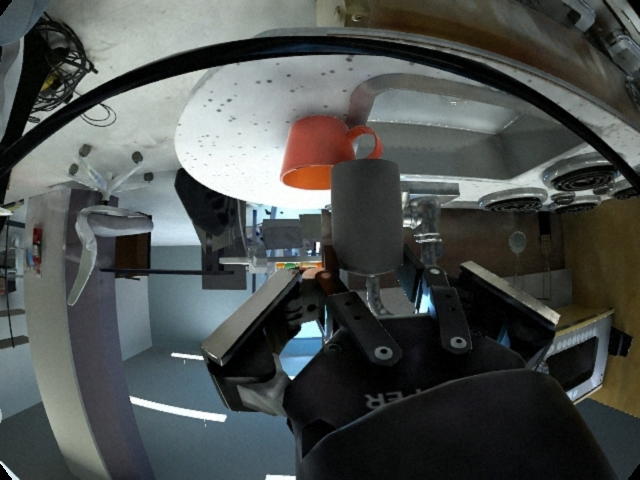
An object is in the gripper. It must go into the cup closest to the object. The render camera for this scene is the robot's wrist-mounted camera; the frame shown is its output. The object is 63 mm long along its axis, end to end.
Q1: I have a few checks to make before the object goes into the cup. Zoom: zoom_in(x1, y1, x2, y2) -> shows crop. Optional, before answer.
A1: zoom_in(230, 100, 560, 430)
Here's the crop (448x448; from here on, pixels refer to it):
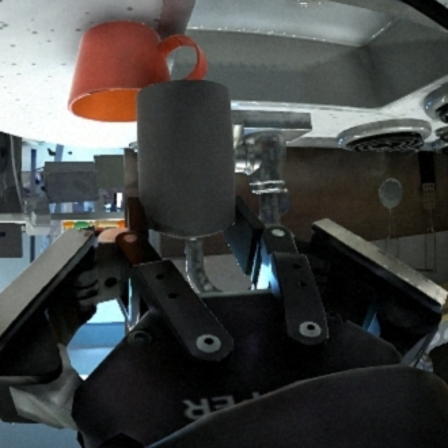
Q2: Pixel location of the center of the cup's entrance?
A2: (122, 108)
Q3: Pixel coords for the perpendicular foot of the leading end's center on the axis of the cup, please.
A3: (122, 114)
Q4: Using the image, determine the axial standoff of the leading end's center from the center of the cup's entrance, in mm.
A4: 3.4 mm
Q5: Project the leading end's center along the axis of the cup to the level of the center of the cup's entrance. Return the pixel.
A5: (182, 86)
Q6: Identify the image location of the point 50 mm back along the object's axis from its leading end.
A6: (188, 204)
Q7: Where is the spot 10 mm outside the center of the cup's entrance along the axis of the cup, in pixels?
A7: (122, 126)
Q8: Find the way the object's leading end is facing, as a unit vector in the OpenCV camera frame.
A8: [-0.03, -1.00, 0.03]
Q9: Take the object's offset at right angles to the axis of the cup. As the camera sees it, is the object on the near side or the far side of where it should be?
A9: the near side
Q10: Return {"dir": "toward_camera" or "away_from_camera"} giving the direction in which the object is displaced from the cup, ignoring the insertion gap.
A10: {"dir": "toward_camera"}
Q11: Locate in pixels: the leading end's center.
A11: (182, 93)
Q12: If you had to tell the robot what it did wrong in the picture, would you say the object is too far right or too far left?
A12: I'd say it's too far right.
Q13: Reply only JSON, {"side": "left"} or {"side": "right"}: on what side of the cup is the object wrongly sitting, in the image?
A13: {"side": "right"}
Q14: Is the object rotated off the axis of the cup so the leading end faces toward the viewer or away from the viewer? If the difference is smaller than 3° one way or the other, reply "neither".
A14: toward
